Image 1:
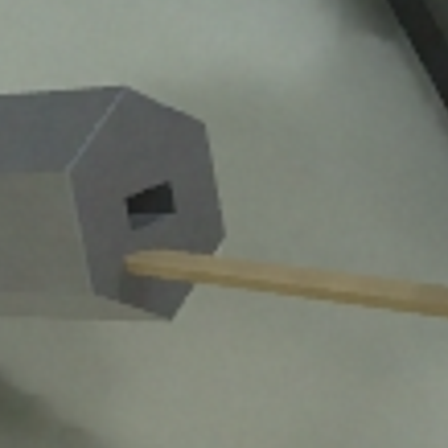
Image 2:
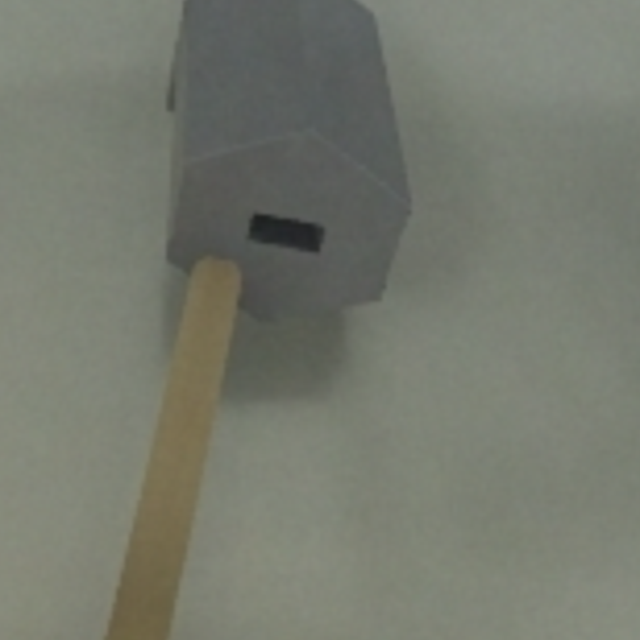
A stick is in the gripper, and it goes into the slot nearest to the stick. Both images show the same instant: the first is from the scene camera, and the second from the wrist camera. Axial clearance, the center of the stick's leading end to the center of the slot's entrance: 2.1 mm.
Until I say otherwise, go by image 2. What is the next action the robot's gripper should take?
Swing the stick's tail end 7° right and 2° to the near side, pivoting on its leading end. Move the stick 8 mm right and 3 mm to the near side. Then slide it straight in.
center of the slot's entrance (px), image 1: (150, 205)
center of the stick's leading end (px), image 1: (134, 259)
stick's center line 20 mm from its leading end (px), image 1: (255, 275)
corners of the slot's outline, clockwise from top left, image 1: (124, 197), (170, 180), (176, 213), (131, 231)
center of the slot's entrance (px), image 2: (286, 233)
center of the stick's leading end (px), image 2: (219, 263)
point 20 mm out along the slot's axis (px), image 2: (290, 337)
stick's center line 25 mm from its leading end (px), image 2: (189, 405)
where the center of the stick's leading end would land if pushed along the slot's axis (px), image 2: (220, 253)
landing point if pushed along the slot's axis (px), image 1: (121, 259)
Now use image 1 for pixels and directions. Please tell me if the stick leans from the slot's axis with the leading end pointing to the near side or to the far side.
far side
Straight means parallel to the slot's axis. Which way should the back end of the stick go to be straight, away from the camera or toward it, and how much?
Away from the camera, 5 degrees.
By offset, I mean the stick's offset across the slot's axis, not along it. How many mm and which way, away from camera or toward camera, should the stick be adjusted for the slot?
5 mm away from the camera.
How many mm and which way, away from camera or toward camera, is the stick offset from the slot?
5 mm toward the camera.
